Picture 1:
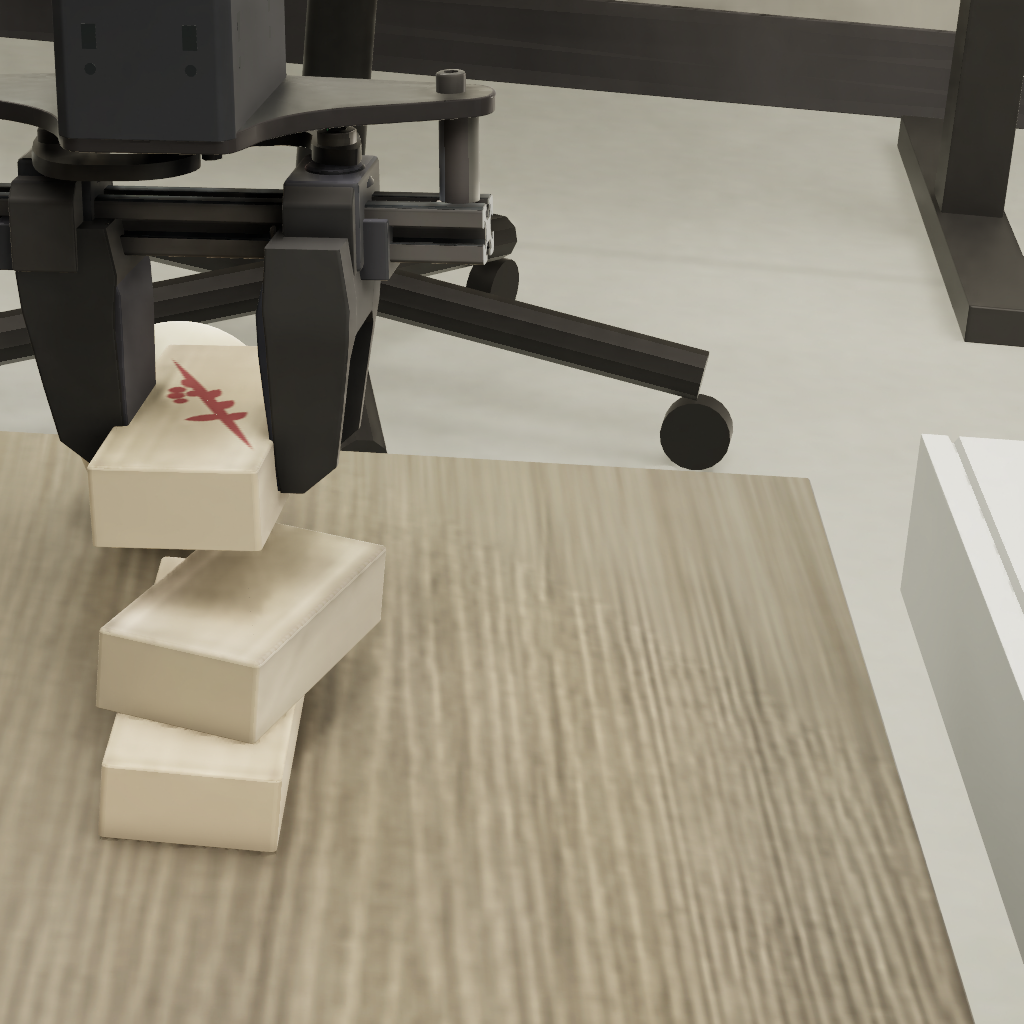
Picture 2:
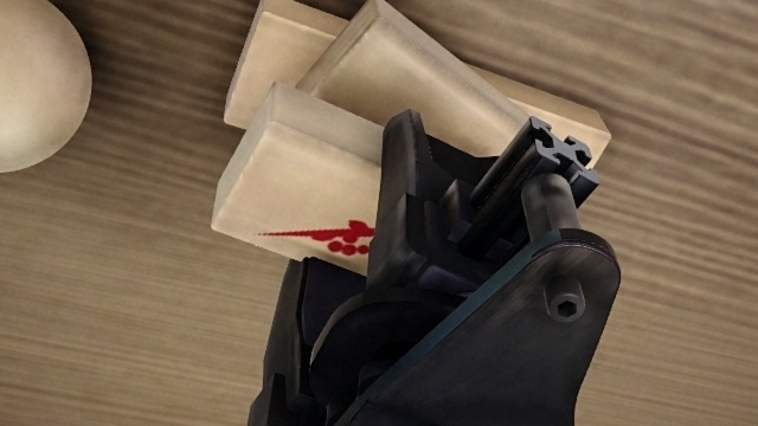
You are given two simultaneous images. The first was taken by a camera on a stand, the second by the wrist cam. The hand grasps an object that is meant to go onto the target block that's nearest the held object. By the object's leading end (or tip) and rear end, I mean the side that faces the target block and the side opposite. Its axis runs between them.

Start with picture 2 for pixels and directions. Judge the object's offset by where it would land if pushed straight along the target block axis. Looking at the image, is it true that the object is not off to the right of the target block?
Yes

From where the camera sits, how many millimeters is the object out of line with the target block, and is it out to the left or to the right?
15 mm, to the left

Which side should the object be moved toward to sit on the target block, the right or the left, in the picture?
right

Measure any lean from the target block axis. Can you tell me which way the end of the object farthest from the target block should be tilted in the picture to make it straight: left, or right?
Right

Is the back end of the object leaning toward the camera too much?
No

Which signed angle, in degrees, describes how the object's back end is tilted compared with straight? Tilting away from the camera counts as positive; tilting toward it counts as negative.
+6°

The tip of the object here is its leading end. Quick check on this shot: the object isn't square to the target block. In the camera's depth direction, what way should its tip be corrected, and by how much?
Away from the camera, 6°

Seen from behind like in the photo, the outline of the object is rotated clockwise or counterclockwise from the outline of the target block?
counterclockwise

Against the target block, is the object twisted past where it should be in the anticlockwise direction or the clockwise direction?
anticlockwise
